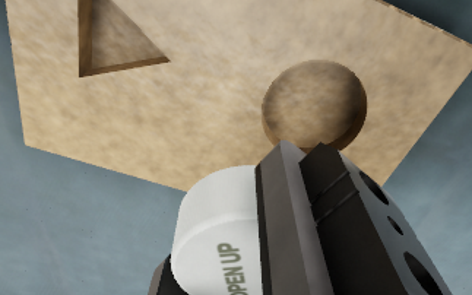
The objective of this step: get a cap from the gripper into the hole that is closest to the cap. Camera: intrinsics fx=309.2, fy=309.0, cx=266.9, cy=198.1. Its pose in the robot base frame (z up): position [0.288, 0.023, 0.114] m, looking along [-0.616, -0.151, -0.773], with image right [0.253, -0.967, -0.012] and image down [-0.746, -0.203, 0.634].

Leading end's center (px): (249, 221)
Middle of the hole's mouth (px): (313, 115)
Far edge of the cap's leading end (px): (256, 262)
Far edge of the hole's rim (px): (313, 159)
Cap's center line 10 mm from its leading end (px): (250, 255)
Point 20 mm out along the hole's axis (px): (321, 147)
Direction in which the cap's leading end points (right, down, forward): [-0.07, -0.65, 0.76]
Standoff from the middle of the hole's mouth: 40.9 mm
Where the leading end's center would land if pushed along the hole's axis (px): (256, 135)
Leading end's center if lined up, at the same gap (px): (333, 197)
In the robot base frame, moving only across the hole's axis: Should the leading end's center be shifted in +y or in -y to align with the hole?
-y
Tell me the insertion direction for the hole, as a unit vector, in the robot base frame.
[0.00, 0.00, -1.00]
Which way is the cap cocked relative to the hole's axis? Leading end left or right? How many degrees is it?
Left, 4°
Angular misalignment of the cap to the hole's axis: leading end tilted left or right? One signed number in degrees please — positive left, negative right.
4
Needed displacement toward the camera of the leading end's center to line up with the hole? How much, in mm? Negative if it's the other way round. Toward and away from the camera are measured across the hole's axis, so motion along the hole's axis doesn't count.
5.4
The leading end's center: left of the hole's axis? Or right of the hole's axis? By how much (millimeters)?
Left, 18.8 mm
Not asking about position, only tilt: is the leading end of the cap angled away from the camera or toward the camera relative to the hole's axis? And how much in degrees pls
Toward, 2°
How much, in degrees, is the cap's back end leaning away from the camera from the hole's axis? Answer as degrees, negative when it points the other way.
2
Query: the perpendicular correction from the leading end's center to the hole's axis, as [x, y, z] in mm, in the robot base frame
[11.5, -15.8, 0.0]
